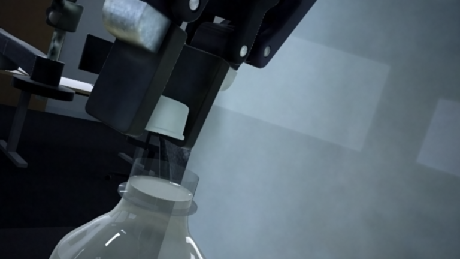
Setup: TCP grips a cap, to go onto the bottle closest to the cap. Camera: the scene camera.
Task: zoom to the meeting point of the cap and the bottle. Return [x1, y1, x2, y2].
[0, 9, 250, 259]
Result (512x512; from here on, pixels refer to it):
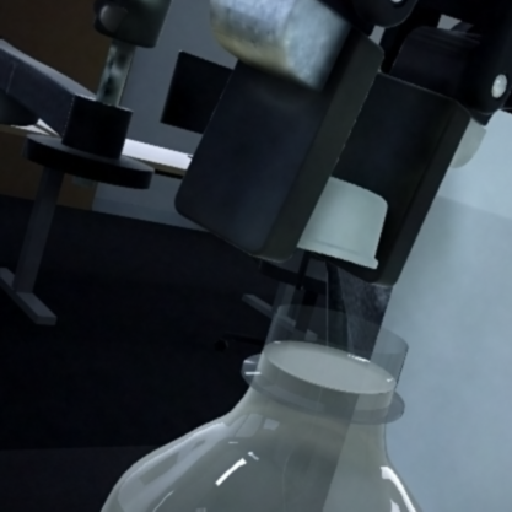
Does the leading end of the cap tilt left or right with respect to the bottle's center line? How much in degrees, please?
right, 0.5°
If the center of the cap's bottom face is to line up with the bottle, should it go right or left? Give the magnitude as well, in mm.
right, 12 mm
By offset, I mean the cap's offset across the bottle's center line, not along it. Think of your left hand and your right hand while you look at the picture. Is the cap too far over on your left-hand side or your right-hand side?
It's too far over on the left-hand side.
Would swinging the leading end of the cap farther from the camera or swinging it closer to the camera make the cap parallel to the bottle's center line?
farther
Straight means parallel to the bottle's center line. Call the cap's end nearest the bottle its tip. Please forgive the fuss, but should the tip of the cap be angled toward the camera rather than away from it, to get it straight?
No
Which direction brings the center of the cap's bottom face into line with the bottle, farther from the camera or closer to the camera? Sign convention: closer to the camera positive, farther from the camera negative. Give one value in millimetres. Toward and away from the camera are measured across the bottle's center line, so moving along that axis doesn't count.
-3
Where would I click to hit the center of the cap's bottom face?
(297, 246)
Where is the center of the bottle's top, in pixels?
(330, 365)
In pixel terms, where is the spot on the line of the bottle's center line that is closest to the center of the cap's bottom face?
(362, 263)
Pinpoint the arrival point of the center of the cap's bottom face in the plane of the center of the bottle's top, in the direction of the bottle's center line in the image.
(264, 353)
